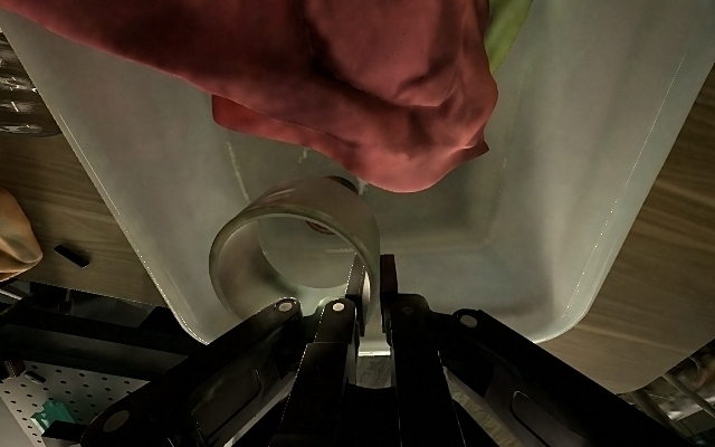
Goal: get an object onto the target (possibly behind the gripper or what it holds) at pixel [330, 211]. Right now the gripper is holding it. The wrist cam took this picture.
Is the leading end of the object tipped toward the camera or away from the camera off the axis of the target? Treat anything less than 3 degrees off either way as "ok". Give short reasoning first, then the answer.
If it were straight, the object would be seen about 34° from end-on
It's seen about 33° from end-on
Its tail end leans 34 - 33 = 1° toward the camera, so its leading end points away from the camera
Final answer: ok
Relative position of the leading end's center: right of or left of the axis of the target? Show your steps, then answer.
Leading end at [314, 241], target at [330, 211]
Gap along the axis ≈ 46.6 mm
Pushed straight on, it lands at [323, 210]
Its miss has a component of 6.5 px left
Scale that way ≈ 1.25 px/mm
Offset = 6.5 / 1.25 = 5.2 mm
Final answer: left
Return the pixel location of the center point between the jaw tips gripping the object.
[374, 268]
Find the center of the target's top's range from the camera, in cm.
20.9 cm
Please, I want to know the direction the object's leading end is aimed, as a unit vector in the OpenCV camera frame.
[0.08, -0.44, 0.90]
